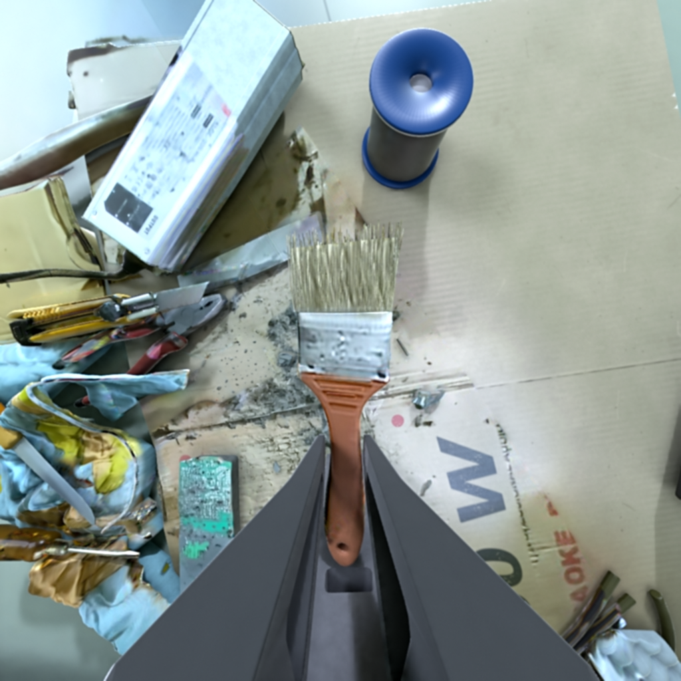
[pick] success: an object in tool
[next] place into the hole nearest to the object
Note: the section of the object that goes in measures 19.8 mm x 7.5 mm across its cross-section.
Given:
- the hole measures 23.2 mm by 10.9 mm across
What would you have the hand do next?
Swing the object's tail end 10° away from the camera, pivoting on its leading end. Roll it 13° counterclockwise, as seen from its tail end. Shift the object 2 mm right and 5 mm towards the camera. Then push it straight in.
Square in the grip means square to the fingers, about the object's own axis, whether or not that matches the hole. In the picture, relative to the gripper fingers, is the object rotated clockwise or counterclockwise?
It's rotated clockwise.
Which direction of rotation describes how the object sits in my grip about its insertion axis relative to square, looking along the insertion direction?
Clockwise
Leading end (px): (344, 559)
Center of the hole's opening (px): (349, 579)
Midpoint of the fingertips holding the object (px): (344, 444)
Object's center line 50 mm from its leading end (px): (343, 472)
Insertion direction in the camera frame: [0.02, 1.00, 0.01]
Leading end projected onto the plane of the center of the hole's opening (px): (344, 568)
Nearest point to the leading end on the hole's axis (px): (348, 570)
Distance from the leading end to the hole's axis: 6 mm
